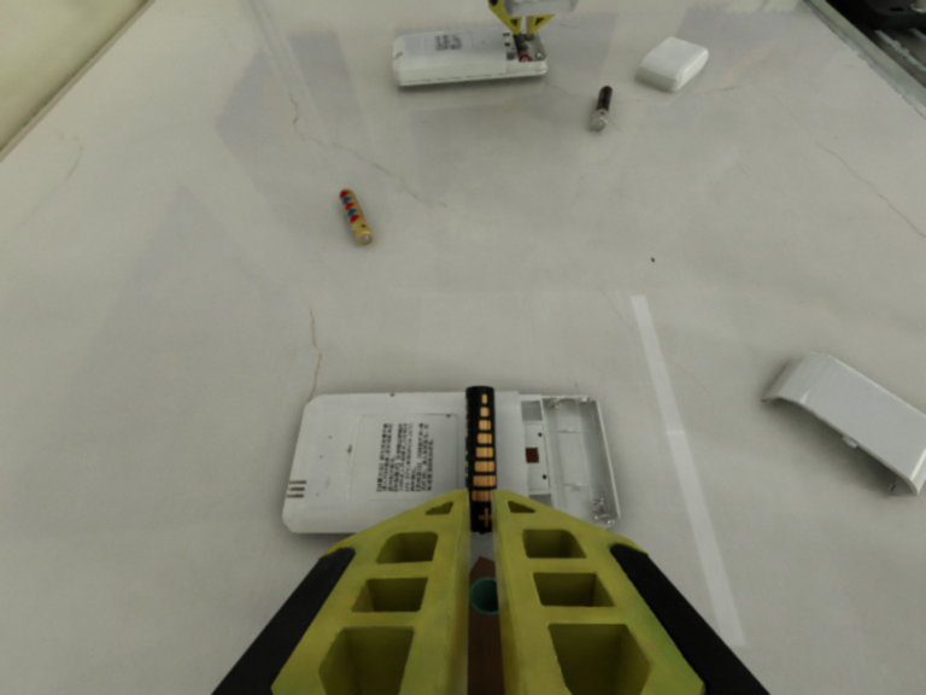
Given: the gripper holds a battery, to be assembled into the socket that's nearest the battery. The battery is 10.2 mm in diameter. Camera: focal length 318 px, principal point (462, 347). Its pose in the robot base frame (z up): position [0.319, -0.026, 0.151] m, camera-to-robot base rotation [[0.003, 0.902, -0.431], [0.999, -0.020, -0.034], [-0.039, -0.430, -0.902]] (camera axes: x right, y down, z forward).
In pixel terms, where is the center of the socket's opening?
(489, 594)

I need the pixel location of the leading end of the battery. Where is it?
(481, 533)

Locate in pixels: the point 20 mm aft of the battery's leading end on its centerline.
(480, 463)

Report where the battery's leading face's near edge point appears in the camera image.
(481, 537)

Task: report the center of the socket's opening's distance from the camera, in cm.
12.6 cm

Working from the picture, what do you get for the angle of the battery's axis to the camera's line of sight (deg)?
78°

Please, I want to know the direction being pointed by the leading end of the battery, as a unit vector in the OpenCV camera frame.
[-0.01, 0.95, -0.31]

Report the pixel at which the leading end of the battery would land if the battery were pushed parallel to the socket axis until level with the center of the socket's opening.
(482, 594)

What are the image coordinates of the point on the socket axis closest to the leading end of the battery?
(488, 533)

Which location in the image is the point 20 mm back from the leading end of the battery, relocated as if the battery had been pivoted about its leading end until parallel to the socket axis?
(480, 470)

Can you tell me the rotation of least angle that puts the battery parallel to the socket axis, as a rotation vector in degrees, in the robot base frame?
[0, 24, 1]

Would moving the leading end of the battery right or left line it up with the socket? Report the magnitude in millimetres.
Right, 2.1 mm

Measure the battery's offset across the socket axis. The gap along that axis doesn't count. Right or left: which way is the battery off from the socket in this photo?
It's off to the left.

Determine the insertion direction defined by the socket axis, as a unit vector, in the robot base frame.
[0.85, 0.00, -0.53]

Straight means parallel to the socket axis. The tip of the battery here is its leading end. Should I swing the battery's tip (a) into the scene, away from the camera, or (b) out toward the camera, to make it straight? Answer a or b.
a

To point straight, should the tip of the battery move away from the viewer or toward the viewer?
away

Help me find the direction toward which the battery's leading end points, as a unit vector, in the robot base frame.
[0.99, -0.01, -0.13]
